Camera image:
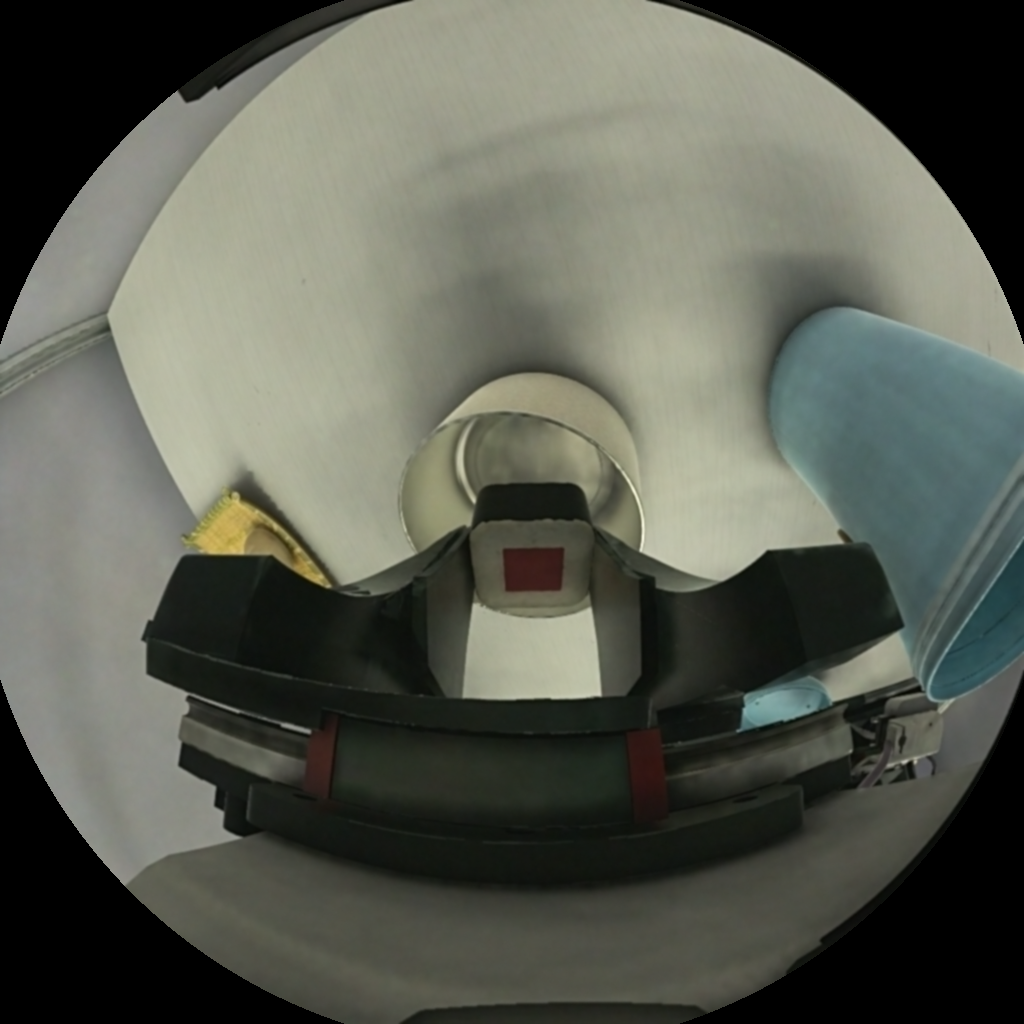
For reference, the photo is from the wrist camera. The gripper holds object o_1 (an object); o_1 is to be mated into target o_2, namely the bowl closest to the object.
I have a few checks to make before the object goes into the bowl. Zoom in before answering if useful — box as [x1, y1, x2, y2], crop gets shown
[230, 200, 800, 770]
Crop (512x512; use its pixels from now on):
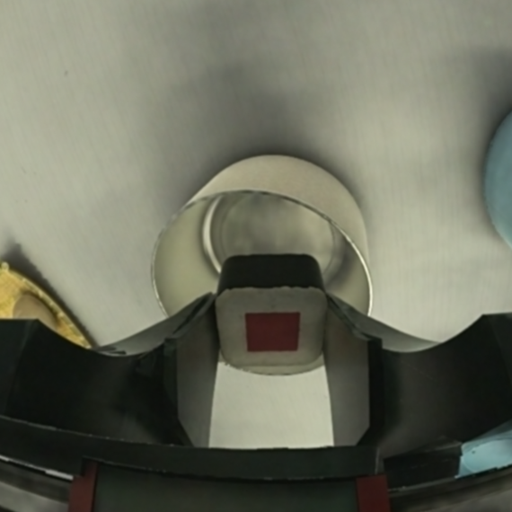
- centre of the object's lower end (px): (270, 293)
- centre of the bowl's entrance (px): (255, 300)
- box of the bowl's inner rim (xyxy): [153, 193, 368, 374]
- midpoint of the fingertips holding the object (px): (269, 278)
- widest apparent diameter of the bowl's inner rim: 220 px
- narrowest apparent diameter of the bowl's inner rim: 174 px
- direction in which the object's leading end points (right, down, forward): [0.02, -0.56, 0.83]
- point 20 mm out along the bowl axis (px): (245, 327)
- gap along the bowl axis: 8.9 mm
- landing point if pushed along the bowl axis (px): (274, 282)
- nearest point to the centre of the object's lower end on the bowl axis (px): (250, 312)
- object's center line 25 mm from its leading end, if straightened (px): (258, 331)
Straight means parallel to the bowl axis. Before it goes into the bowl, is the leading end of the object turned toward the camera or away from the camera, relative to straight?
away
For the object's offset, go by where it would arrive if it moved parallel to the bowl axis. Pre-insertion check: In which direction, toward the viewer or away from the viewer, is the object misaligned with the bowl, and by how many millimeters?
Toward the viewer, 14.6 mm
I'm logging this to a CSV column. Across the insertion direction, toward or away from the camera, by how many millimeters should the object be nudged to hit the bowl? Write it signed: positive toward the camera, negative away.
-14.6
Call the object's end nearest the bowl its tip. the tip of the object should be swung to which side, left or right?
right
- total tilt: 12°
